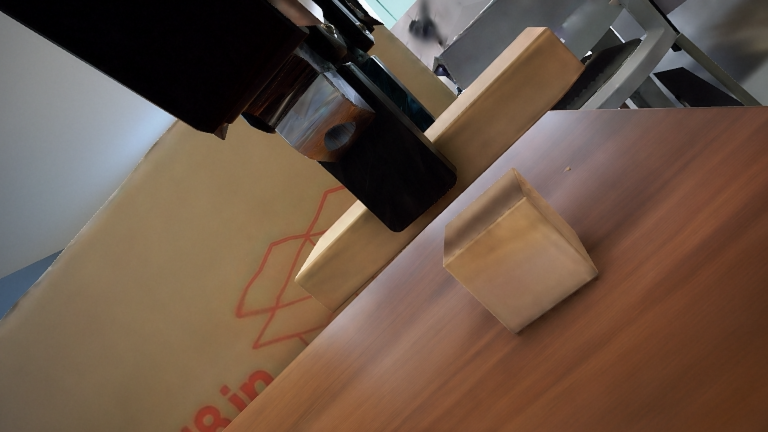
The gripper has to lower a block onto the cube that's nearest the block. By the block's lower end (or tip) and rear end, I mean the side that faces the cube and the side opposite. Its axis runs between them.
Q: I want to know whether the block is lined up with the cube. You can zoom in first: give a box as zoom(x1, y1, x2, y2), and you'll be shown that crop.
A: zoom(190, 0, 620, 430)
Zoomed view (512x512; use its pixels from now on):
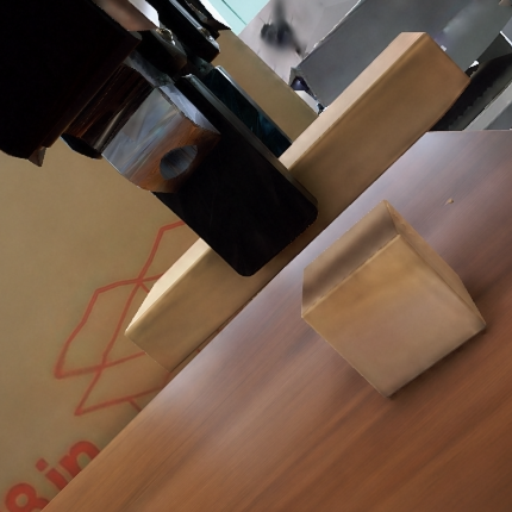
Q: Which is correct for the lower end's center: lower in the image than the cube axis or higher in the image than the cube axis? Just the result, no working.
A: lower
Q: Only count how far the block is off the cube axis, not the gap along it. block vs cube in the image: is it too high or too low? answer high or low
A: low
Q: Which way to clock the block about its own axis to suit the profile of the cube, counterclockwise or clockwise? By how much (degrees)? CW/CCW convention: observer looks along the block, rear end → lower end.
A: clockwise, 1°
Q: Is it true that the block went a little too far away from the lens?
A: No
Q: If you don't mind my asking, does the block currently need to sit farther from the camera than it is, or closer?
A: farther
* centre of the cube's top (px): [344, 253]
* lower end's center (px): [306, 228]
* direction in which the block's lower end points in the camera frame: [0.73, 0.67, 0.16]
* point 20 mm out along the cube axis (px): [285, 195]
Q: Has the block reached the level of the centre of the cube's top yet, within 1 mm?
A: no
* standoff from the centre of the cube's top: 11.4 mm
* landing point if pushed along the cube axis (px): [339, 261]
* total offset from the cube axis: 2.6 mm
